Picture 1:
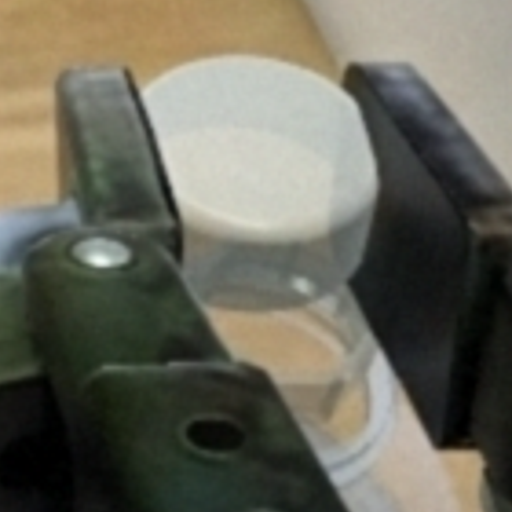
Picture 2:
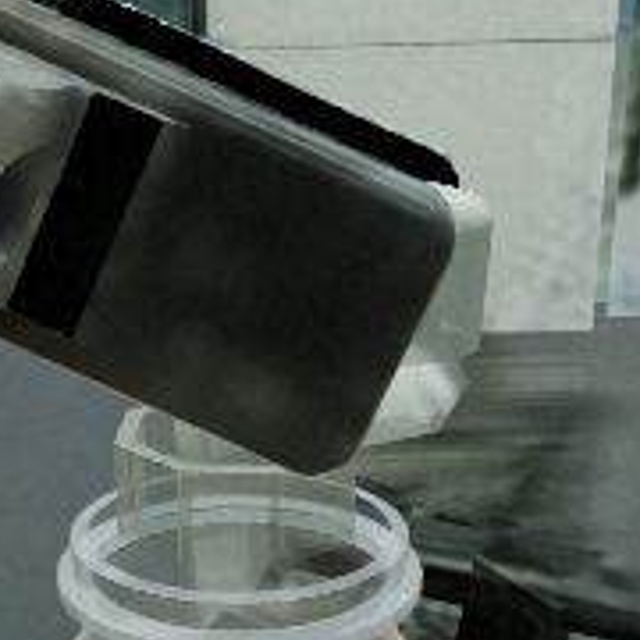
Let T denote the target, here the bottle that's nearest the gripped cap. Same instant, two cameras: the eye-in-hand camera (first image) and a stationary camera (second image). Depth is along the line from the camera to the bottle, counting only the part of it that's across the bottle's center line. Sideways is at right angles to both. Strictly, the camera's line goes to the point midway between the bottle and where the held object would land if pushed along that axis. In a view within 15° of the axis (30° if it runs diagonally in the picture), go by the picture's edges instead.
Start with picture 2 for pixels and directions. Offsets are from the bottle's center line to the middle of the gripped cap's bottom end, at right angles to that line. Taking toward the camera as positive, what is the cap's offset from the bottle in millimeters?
-5 mm
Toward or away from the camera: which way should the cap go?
Toward the camera
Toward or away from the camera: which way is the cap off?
Away from the camera
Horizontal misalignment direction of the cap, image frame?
right
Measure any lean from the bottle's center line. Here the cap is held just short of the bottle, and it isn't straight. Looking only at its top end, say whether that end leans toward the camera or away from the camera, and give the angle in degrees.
Away from the camera, 5°
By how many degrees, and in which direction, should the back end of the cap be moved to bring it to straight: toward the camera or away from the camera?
5°, toward the camera
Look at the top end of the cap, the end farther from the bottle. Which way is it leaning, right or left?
Right
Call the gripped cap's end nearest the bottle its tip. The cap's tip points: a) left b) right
a
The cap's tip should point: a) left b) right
b
